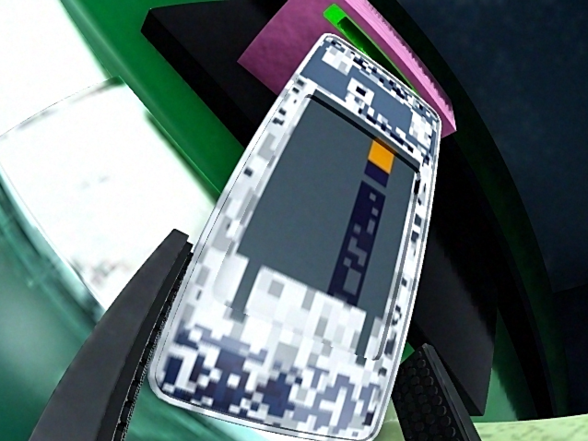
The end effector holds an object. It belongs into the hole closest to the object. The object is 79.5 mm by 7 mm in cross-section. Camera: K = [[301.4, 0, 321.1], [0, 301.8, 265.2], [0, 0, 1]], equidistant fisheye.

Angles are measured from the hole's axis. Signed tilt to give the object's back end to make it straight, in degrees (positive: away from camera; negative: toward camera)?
-14°

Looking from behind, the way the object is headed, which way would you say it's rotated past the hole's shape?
Counterclockwise.

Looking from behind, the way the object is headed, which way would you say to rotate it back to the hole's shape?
Clockwise.

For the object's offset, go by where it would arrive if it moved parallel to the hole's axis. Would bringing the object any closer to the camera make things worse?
Yes

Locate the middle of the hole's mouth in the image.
(387, 69)

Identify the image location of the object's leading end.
(386, 75)

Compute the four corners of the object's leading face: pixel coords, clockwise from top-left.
(332, 32), (438, 112), (429, 118), (326, 41)

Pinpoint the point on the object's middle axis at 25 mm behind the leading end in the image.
(377, 102)

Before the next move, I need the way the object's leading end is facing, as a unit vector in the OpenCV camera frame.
[0.30, -0.90, 0.32]

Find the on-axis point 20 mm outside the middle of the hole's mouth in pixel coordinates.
(384, 79)

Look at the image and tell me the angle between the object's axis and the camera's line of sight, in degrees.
33

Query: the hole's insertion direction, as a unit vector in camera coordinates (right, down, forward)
[0.27, -0.80, 0.54]

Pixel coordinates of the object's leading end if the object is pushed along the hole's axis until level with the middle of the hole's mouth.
(389, 65)

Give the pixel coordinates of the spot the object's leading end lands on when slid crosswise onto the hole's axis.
(384, 79)

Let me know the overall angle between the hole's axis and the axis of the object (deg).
14
